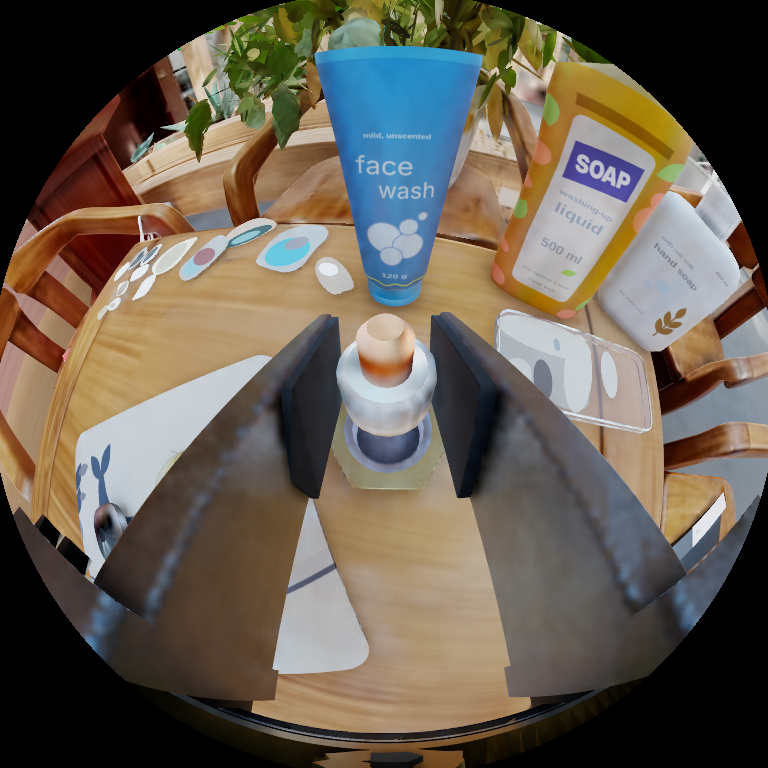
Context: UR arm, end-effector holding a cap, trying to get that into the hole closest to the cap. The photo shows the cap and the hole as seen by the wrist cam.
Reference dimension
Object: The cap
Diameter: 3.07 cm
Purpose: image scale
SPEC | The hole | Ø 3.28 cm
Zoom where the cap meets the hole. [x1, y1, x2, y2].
[260, 300, 490, 530]
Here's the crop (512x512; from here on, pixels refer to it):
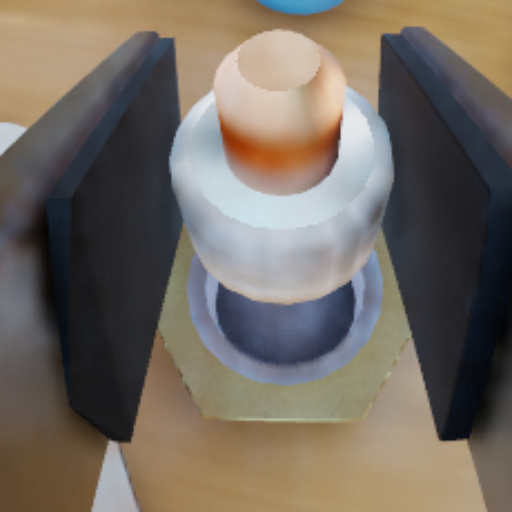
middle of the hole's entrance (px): [284, 286]
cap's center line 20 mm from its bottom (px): [281, 141]
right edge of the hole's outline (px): [364, 285]
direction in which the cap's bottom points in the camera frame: [0.03, 0.51, 0.86]
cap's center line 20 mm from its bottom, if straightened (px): [282, 161]
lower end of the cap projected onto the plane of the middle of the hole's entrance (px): [285, 262]
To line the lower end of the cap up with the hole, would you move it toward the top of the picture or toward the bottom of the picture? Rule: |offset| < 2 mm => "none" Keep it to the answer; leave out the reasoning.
down
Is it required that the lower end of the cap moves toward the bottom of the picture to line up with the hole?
yes
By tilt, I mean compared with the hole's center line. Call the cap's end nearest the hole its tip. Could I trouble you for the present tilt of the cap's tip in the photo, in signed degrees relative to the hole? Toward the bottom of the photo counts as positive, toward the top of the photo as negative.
+9°
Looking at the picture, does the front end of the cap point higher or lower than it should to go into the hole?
lower
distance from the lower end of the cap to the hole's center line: 5.2 mm
